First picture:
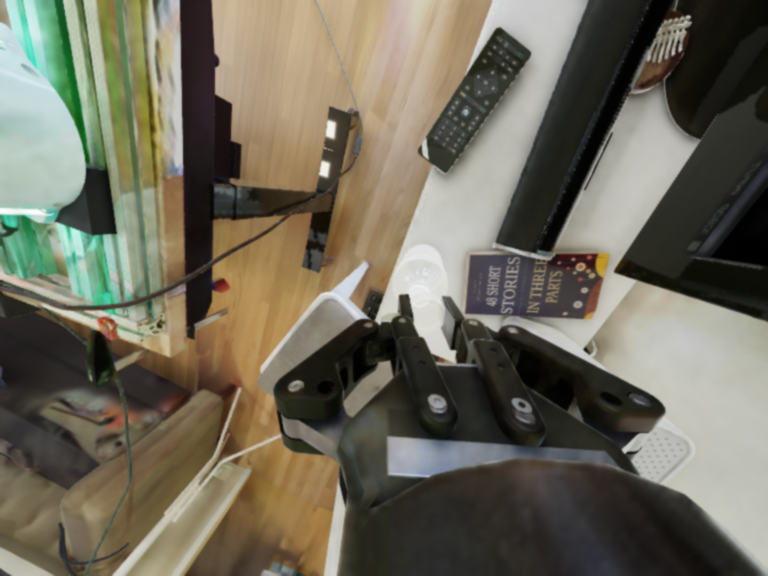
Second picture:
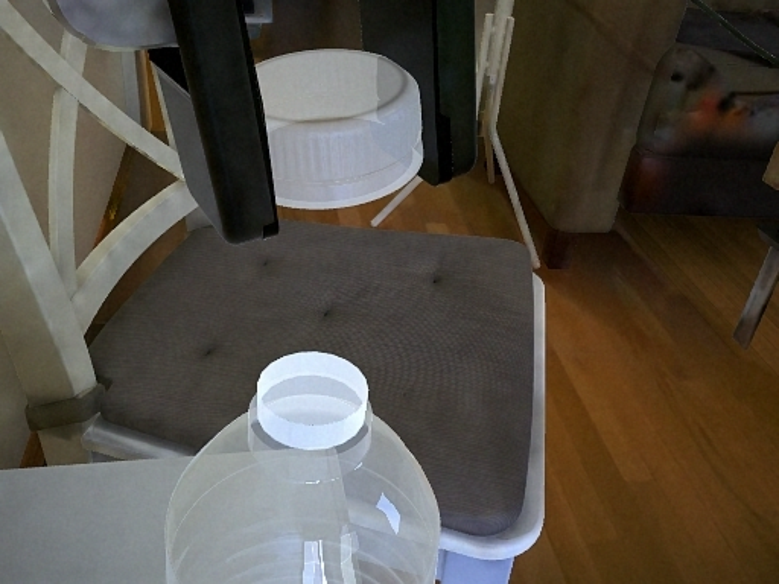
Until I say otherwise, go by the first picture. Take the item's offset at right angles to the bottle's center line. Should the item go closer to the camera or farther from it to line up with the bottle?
Farther
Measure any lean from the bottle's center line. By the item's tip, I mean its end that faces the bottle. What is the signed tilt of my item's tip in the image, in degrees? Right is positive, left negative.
-10°
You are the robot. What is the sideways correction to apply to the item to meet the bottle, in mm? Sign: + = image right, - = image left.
-4.8 mm
